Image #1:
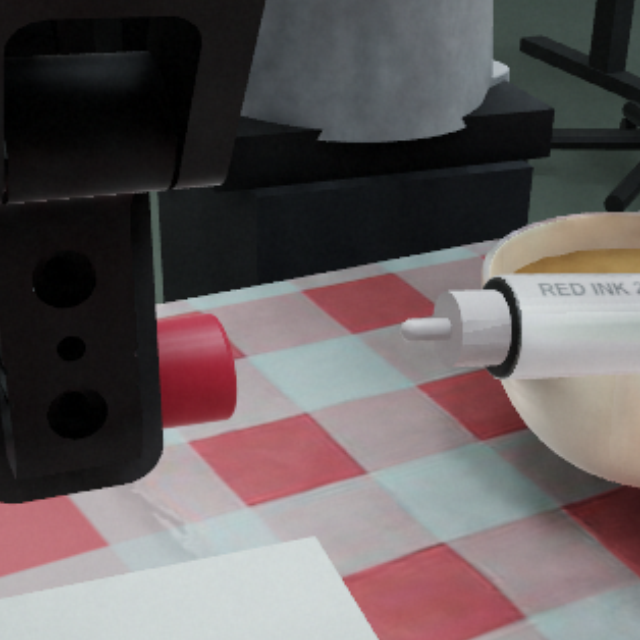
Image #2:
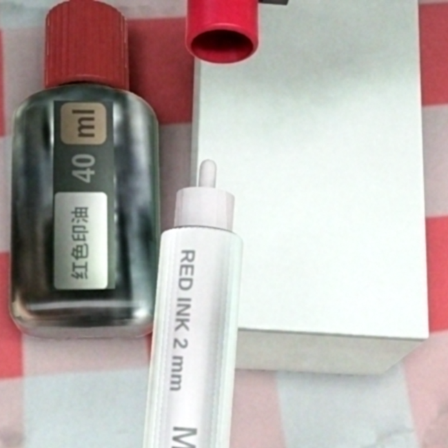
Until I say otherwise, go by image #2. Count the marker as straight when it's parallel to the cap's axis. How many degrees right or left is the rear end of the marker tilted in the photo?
4° left.
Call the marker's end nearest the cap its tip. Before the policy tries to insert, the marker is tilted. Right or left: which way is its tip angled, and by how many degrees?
Right, 4 degrees
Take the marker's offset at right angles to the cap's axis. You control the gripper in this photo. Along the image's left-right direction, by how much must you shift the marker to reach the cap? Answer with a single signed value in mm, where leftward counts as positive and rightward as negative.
-2 mm
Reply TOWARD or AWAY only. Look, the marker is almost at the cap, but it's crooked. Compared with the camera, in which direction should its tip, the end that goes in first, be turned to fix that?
AWAY
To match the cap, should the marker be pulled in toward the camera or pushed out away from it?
Pushed out
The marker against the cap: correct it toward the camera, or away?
away
